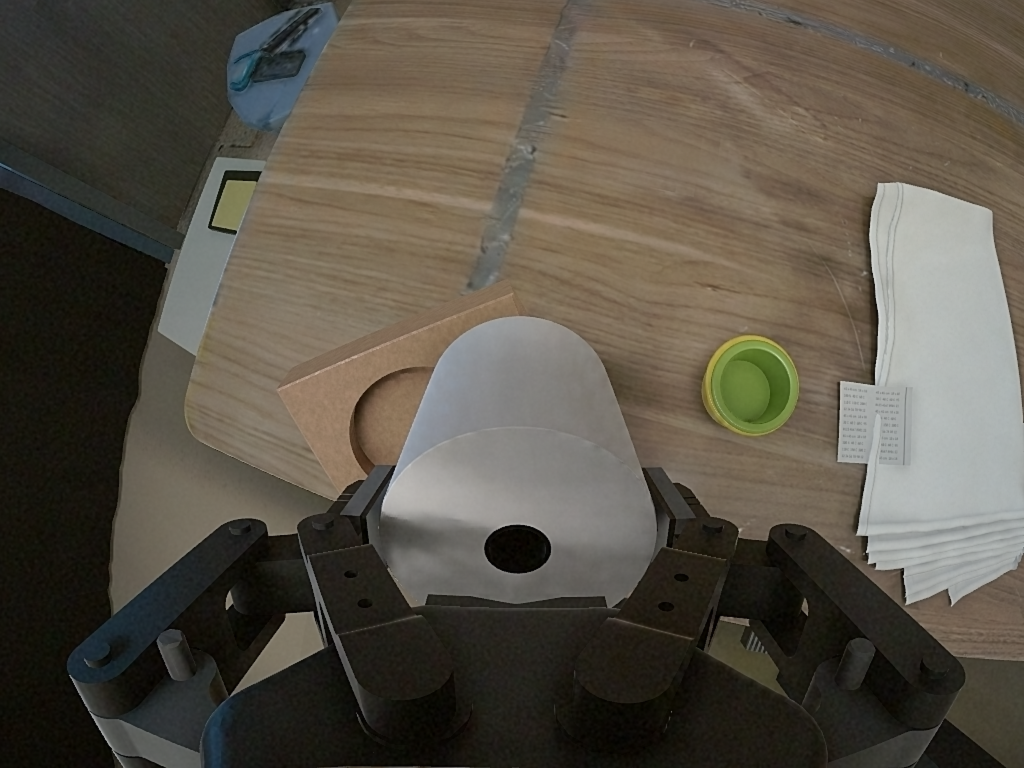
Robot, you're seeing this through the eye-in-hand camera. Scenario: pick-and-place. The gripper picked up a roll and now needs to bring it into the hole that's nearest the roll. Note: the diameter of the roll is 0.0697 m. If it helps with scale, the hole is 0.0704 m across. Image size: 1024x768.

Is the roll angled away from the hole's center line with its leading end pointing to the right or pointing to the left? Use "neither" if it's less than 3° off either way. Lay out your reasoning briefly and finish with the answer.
Leading end at (519, 404)
50 mm back along its center line: (518, 479)
If it were straight, that would be at (538, 479)
The difference has a component of 19.7 px to the left
At about 3.37 px/mm, that's 19.7 / 3.37 = 5.8 mm
Its rear end leans asin(5.8 / 50) = 7° that way, so its leading end points to the right
Answer: right
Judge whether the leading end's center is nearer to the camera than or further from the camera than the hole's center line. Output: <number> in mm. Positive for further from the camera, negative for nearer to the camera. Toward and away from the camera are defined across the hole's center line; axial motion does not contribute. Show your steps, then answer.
Leading end at (519, 404), hole at (425, 438)
Gap along the axis ≈ 28.2 mm
Pushed straight in, it lands at (512, 375)
Its miss has a component of 59.9 px nearer to the camera
Scale that way ≈ 2.03 px/mm
Offset = 59.9 / 2.03 = 29.5 mm
Answer: -29.5
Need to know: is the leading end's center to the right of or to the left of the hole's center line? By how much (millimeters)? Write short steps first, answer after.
Leading end at (519, 404), hole at (425, 438)
Gap along the axis ≈ 28.2 mm
Pushed straight in, it lands at (512, 375)
Its miss has a component of 89.8 px to the right
Scale that way ≈ 2.28 px/mm
Offset = 89.8 / 2.28 = 39.4 mm
Answer: 39.4 mm right
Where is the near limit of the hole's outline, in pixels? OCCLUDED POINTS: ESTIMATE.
(419, 366)
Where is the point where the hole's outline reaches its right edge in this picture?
(503, 435)
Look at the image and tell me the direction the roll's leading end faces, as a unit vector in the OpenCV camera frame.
[0.02, -0.41, 0.91]
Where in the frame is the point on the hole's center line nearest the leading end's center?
(422, 473)
